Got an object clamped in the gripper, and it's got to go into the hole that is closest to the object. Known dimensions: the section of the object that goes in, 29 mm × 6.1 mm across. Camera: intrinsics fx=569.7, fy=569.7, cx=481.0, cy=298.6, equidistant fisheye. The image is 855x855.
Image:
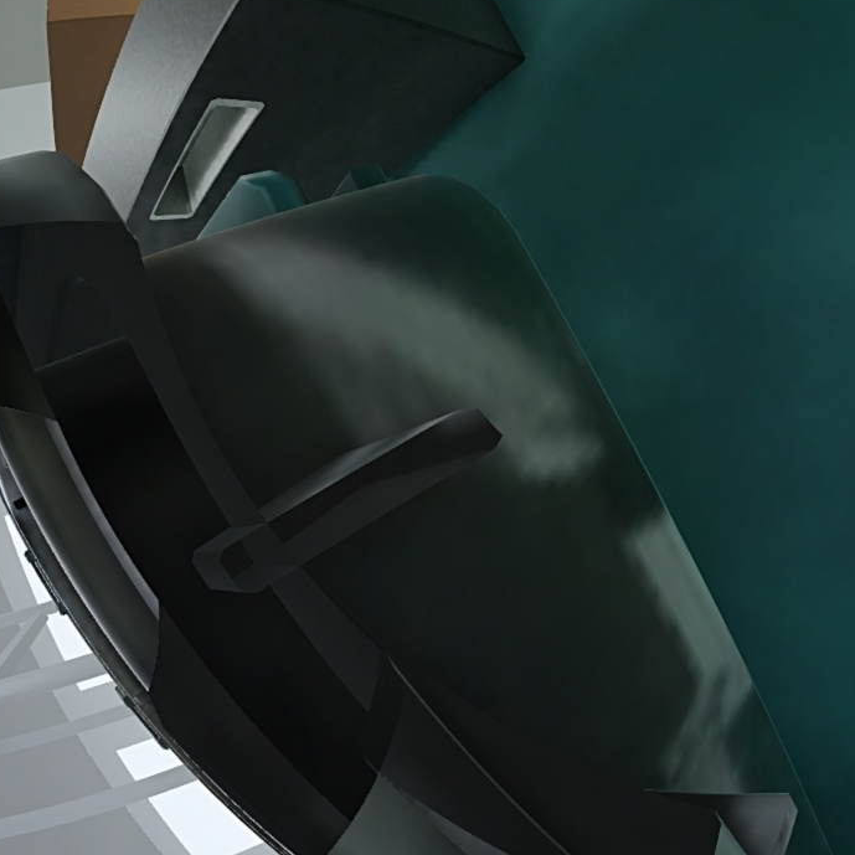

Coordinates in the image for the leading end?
(225, 213)

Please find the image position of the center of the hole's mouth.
(199, 166)

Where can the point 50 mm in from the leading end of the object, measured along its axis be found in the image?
(397, 523)

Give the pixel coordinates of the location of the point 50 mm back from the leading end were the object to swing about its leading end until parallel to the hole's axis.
(345, 559)

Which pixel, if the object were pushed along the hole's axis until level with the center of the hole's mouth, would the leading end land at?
(208, 141)

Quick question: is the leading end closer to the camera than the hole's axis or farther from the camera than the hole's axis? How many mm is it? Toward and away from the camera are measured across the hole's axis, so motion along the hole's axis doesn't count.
closer, 6.6 mm

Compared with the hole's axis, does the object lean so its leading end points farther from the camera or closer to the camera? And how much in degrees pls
closer, 6 deg

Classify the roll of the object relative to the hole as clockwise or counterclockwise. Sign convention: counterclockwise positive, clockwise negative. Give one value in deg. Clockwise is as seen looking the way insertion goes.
-1

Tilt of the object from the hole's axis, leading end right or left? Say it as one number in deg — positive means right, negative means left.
-10

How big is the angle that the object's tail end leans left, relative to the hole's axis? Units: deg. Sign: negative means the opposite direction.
-10

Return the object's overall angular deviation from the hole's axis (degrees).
12 deg
